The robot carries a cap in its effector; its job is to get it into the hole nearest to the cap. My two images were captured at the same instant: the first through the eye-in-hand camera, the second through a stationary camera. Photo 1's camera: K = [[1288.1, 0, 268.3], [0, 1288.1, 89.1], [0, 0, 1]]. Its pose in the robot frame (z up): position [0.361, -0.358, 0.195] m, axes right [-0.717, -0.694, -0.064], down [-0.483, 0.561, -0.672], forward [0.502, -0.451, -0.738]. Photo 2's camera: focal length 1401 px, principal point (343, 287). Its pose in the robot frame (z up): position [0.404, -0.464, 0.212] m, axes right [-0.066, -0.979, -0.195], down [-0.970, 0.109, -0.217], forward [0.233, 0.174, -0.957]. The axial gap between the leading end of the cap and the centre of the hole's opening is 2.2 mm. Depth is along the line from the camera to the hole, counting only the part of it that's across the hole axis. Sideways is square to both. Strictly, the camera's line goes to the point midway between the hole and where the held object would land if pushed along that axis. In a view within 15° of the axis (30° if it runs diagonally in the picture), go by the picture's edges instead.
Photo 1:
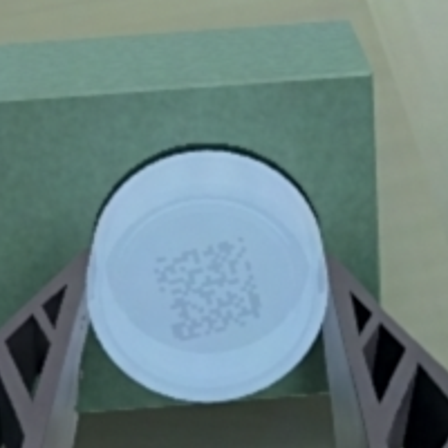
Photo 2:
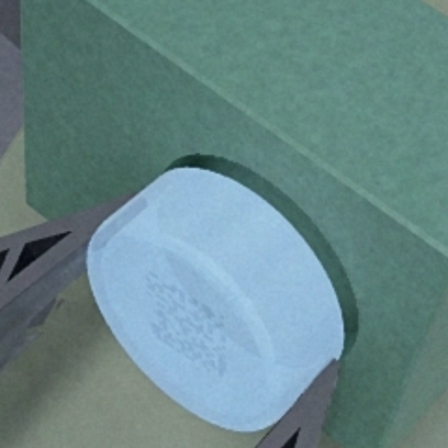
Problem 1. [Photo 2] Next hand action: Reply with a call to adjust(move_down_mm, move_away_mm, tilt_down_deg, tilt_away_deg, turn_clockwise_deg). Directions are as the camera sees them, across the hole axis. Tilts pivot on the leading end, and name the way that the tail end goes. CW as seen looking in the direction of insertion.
adjust(-0.1, -0.1, 1, 1, 0)

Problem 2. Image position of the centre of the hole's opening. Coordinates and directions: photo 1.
(207, 252)

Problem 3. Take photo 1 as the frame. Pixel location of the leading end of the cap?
(207, 259)

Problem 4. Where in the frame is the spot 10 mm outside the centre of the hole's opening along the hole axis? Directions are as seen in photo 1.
(207, 282)

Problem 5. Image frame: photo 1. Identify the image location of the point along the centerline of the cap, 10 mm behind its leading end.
(207, 289)

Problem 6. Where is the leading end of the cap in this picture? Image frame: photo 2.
(243, 275)

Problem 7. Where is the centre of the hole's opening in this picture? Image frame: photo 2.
(254, 264)

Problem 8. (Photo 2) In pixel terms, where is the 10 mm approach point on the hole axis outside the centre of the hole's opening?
(203, 310)

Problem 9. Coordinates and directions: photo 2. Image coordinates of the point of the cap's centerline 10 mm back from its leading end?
(191, 321)

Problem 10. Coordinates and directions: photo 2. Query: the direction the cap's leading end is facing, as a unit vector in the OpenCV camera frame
[0.61, -0.57, 0.55]

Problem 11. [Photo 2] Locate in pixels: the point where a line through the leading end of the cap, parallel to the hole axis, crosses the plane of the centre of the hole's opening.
(254, 265)

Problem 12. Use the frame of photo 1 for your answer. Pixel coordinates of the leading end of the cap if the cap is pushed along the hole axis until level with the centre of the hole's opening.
(207, 252)

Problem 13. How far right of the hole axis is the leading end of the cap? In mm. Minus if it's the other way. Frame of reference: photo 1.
0.1
